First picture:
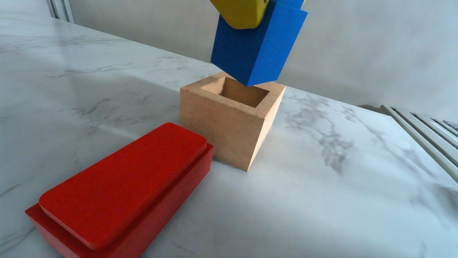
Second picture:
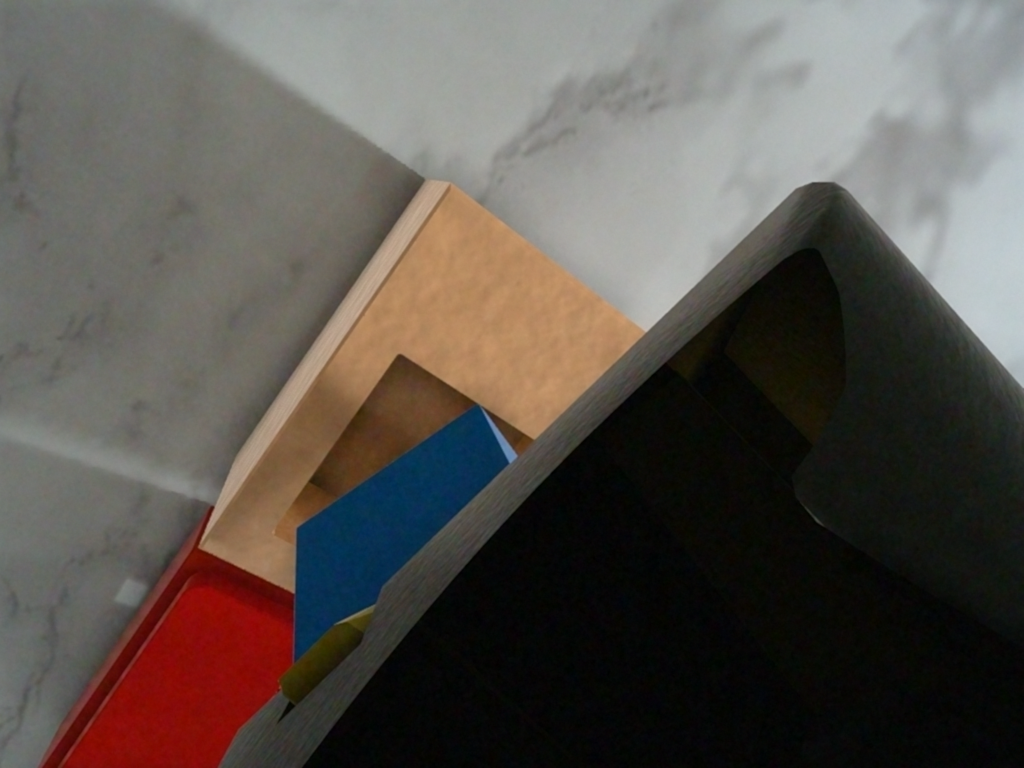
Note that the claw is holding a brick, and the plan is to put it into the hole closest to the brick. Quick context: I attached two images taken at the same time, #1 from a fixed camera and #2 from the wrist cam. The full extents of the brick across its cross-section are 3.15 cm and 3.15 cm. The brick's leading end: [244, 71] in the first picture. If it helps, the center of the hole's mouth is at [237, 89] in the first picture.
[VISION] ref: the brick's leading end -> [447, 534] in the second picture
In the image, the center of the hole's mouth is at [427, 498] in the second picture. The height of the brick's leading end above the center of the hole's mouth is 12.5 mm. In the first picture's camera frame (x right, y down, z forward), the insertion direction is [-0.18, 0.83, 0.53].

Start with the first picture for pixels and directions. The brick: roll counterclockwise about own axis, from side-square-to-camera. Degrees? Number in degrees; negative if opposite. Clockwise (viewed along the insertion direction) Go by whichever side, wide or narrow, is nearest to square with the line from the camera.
-35.7
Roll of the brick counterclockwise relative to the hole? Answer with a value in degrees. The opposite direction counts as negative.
-20.1
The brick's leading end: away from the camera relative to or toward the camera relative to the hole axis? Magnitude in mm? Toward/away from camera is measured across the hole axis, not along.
Away, 0.4 mm
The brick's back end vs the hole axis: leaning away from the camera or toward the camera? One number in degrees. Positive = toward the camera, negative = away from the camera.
5.6
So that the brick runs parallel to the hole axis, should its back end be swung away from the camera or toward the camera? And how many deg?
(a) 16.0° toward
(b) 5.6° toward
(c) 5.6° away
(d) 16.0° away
c
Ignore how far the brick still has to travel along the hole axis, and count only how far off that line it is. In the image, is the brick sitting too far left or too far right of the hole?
Right
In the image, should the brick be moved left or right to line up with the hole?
Left
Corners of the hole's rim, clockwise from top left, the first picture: [199, 88], [225, 76], [270, 91], [255, 108]
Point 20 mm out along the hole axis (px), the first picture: [244, 58]
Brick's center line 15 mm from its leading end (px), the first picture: [252, 46]
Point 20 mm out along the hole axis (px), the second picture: [441, 560]
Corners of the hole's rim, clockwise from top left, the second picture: [398, 352], [574, 465], [453, 625], [270, 533]
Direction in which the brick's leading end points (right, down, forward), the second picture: [-0.26, -0.40, 0.88]
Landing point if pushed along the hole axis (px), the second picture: [438, 498]
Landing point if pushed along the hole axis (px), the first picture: [240, 90]
